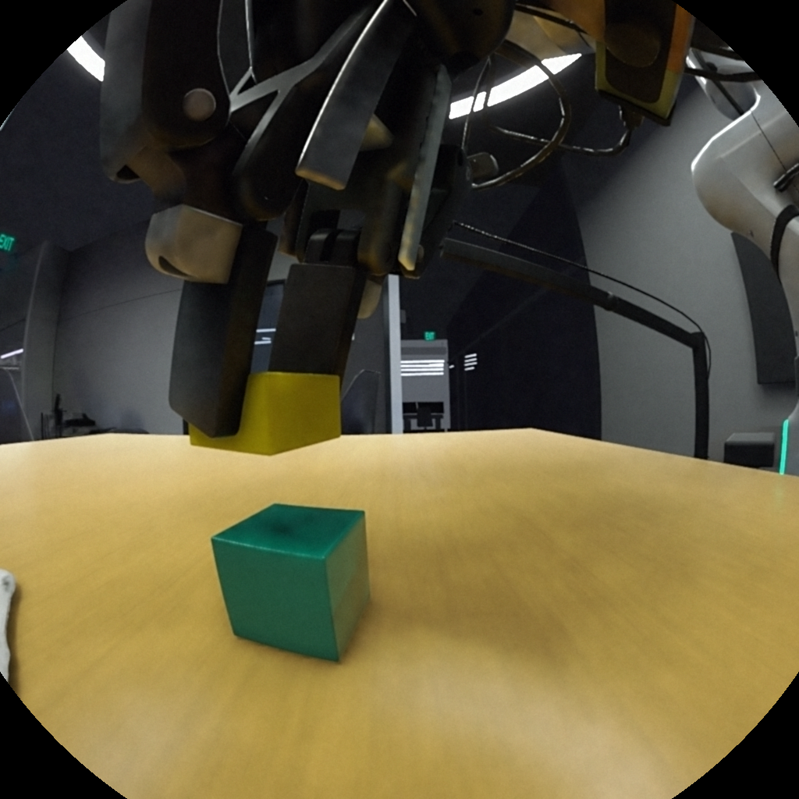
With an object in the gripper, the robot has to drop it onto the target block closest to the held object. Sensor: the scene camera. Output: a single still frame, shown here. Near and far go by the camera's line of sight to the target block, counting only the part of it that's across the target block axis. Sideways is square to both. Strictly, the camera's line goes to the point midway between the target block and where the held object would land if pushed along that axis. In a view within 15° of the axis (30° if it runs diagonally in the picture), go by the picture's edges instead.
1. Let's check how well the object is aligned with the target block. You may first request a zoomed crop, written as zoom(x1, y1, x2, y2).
zoom(60, 330, 410, 680)
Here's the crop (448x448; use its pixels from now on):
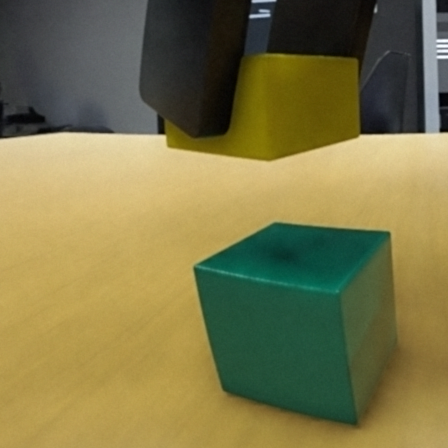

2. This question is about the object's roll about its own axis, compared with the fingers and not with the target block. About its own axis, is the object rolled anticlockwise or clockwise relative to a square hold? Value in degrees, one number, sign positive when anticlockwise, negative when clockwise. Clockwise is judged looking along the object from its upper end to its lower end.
+6.2

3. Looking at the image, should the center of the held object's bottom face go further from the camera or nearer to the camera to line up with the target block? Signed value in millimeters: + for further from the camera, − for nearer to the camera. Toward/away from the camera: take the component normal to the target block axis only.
-2.2

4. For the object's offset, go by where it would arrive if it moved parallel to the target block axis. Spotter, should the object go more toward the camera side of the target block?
Yes

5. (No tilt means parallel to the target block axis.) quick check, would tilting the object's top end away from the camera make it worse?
no

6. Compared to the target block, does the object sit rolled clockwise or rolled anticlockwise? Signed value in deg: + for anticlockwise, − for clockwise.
-10.8

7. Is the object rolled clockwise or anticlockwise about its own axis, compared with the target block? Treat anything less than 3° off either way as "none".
clockwise
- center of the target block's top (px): (298, 248)
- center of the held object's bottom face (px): (263, 144)
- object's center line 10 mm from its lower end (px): (261, 87)
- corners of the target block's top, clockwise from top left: (189, 265), (274, 220), (392, 229), (339, 292)
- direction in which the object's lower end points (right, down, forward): [0.02, 1.00, 0.03]
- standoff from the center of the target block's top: 19.2 mm
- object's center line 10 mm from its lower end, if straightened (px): (261, 87)
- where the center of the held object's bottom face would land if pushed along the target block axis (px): (272, 246)
